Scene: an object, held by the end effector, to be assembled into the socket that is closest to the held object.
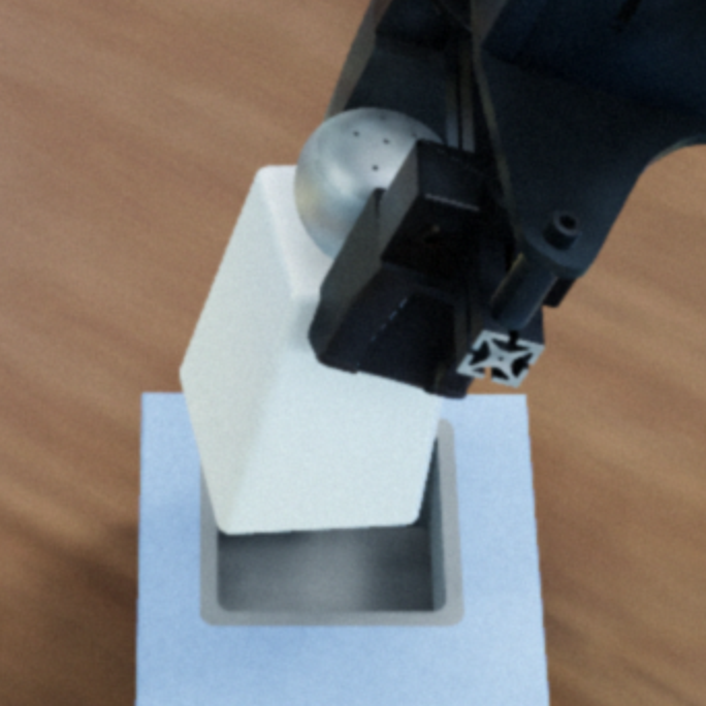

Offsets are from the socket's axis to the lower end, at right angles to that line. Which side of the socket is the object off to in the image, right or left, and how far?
Left, 6.2 mm
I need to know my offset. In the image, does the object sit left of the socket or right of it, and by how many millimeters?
Left of it, 6.2 mm
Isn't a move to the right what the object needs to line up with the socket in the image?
Yes
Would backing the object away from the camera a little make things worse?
No
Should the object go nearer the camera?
No
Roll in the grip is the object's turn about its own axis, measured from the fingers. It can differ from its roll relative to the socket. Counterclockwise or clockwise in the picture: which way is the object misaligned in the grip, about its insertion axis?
counterclockwise
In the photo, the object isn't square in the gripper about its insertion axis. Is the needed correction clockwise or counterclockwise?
Clockwise
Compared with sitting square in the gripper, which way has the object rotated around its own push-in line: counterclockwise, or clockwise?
It has rotated counterclockwise, by 12 degrees.
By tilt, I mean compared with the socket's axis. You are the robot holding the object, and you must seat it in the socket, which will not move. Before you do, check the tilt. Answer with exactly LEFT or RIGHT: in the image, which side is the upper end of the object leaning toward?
RIGHT
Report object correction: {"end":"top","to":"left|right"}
{"end":"top","to":"left"}
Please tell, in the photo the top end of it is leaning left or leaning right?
right
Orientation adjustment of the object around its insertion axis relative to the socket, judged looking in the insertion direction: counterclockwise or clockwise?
clockwise
